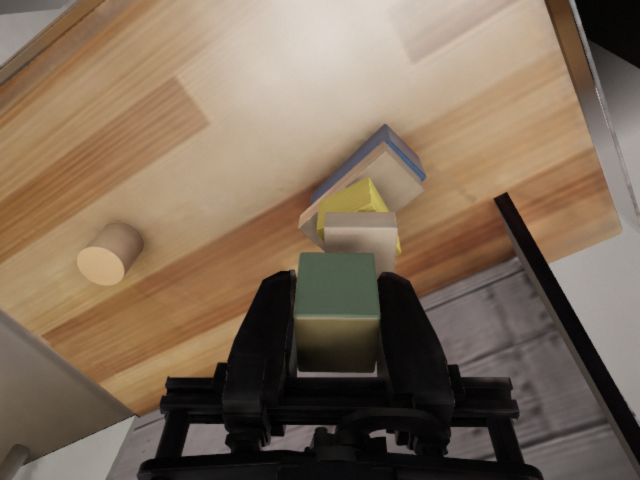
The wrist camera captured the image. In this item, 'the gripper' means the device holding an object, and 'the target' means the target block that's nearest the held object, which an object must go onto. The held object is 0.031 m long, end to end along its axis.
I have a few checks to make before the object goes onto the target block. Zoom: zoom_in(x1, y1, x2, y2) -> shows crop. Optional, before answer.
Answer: zoom_in(240, 160, 450, 370)
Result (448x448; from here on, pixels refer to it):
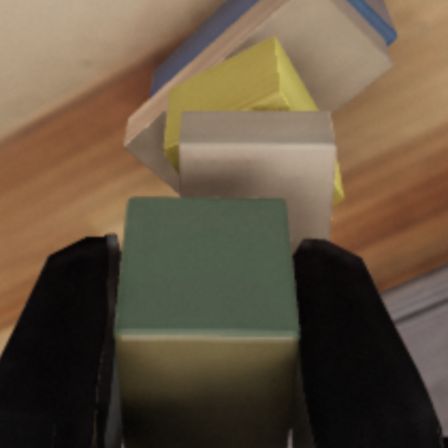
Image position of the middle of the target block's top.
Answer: x=255, y=212
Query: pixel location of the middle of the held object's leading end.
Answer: x=206, y=257
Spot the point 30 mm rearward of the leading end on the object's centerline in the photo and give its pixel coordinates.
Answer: x=205, y=395
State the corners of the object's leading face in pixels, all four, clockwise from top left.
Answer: x=126, y=193, x=287, y=194, x=277, y=314, x=133, y=313
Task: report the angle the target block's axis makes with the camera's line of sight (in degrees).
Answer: 34.0°
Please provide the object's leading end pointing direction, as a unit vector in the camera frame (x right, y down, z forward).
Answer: [0.03, -0.64, 0.77]
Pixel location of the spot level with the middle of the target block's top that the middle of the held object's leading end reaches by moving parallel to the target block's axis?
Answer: x=207, y=213
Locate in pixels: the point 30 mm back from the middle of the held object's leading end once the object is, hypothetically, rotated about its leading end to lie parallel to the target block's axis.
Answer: x=202, y=375
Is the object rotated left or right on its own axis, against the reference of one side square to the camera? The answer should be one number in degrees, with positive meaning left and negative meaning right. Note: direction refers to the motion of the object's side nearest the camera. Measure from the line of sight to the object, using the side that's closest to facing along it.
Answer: -0.4
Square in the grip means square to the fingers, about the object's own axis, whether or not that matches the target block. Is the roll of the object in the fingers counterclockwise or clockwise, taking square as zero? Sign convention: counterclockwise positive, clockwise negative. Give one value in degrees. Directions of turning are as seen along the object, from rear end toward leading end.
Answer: -0.3
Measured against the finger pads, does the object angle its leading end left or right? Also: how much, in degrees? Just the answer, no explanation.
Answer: 0.0°
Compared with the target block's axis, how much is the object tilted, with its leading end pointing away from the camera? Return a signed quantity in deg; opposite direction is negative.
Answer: -8.6
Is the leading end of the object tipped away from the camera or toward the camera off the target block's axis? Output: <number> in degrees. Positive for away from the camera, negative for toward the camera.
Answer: -8.6
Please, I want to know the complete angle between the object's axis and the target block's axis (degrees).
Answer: 8.6°
